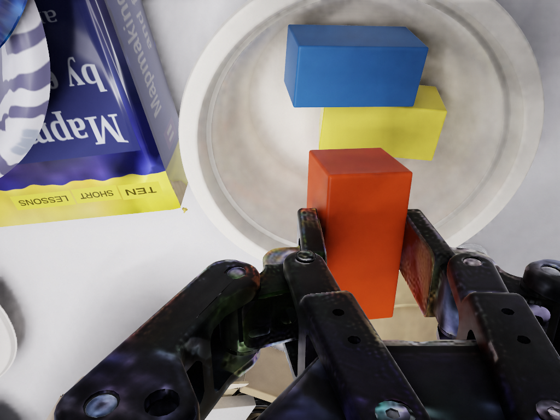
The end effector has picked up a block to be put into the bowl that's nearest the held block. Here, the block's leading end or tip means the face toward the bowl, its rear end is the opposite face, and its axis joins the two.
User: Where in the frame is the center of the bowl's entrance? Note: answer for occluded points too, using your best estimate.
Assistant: (356, 154)
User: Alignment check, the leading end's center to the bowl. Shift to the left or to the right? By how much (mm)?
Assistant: Right, 10.8 mm
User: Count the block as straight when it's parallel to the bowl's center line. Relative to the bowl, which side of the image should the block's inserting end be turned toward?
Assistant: Right
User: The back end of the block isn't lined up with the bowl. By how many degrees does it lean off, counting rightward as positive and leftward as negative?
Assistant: +14°
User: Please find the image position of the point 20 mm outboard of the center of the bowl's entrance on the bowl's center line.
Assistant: (361, 180)
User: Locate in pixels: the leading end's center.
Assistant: (340, 218)
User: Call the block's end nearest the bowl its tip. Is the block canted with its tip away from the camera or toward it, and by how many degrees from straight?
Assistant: Tip away from the camera, 11°
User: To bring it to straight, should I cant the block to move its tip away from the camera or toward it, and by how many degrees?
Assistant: Tip toward the camera, 11°
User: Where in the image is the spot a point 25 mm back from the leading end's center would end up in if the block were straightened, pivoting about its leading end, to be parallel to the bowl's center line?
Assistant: (345, 261)
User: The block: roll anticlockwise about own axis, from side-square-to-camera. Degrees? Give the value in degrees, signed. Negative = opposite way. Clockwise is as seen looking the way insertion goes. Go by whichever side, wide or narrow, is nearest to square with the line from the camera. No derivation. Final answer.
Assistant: -34
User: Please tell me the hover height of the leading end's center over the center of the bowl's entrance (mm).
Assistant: 31.4 mm
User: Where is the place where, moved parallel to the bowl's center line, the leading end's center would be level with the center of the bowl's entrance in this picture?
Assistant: (335, 175)
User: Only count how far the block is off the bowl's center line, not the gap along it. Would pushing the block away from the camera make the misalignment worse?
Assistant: Yes
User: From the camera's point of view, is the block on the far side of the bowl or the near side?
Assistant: The far side
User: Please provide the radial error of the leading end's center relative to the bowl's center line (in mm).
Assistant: 14.0 mm
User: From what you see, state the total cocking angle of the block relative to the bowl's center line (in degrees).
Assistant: 18°
